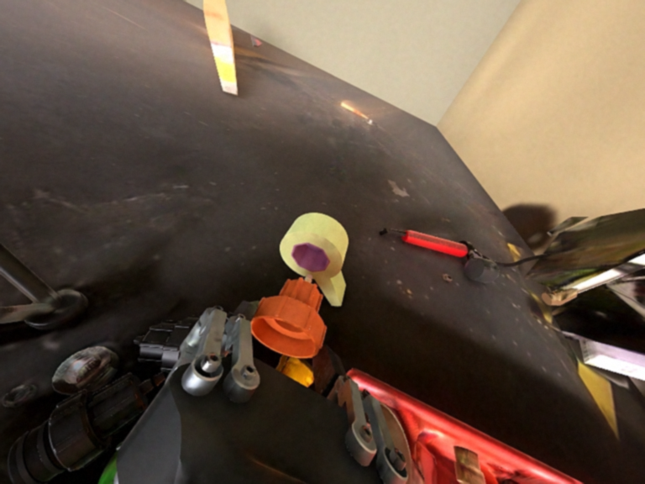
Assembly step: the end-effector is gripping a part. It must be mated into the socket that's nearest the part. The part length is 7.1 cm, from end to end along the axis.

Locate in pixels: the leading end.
(309, 276)

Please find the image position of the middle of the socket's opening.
(310, 258)

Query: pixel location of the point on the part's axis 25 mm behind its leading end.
(302, 294)

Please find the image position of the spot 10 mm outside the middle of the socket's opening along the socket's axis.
(307, 264)

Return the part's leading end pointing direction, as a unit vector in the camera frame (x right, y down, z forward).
[0.26, -0.57, 0.78]

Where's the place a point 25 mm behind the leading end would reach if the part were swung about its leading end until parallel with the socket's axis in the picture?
(301, 295)

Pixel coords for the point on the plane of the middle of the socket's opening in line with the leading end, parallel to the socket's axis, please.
(314, 264)

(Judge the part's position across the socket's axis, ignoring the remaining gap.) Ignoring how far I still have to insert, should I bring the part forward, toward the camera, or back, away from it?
I should bring it forward.

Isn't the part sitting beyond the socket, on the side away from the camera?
Yes

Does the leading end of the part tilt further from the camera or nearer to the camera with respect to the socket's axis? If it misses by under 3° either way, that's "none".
Further

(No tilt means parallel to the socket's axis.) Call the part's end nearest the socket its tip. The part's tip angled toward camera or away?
away

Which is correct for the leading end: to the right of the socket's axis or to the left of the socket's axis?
Right

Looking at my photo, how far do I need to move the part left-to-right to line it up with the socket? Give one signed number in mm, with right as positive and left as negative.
-8.0 mm
